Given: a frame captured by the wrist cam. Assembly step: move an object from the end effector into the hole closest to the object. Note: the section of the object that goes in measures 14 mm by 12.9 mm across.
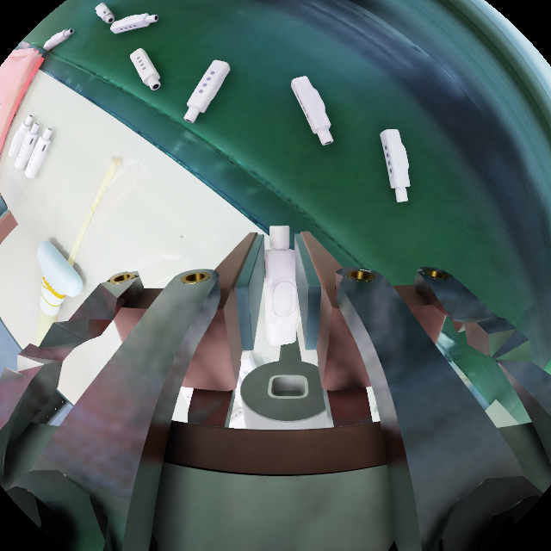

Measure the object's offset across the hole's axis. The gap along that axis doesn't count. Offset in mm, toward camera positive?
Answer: -12.7 mm
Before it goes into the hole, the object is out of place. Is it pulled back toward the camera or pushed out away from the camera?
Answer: Pushed out
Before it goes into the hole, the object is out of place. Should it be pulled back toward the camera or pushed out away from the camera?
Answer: Pulled back
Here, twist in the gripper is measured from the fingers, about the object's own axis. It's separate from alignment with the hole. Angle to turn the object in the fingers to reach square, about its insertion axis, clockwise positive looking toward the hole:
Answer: +15°
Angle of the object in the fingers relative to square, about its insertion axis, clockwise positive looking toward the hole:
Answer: -15°
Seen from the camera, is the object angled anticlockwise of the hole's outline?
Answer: Yes
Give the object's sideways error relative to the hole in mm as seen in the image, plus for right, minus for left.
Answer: -3.7 mm
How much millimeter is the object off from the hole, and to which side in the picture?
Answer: 3.7 mm to the left
